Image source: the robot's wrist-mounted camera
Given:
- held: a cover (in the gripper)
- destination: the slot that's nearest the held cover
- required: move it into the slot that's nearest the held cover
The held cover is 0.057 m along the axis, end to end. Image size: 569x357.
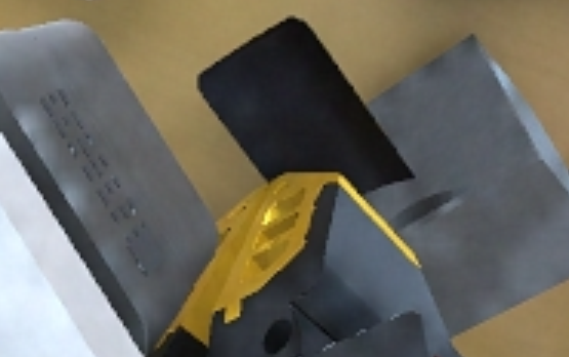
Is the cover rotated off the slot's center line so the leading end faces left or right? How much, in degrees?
6 degrees left
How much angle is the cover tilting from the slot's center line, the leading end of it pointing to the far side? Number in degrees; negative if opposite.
-5
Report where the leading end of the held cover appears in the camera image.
[359, 201]
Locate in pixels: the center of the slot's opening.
[412, 213]
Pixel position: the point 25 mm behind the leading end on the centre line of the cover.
[310, 134]
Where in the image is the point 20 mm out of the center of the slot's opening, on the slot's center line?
[371, 169]
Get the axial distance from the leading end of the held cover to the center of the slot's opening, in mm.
15.1
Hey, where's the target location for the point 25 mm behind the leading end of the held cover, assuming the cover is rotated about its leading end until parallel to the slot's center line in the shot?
[304, 143]
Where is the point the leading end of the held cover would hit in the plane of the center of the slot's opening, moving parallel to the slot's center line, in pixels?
[390, 233]
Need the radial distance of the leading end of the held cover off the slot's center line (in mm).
8.6
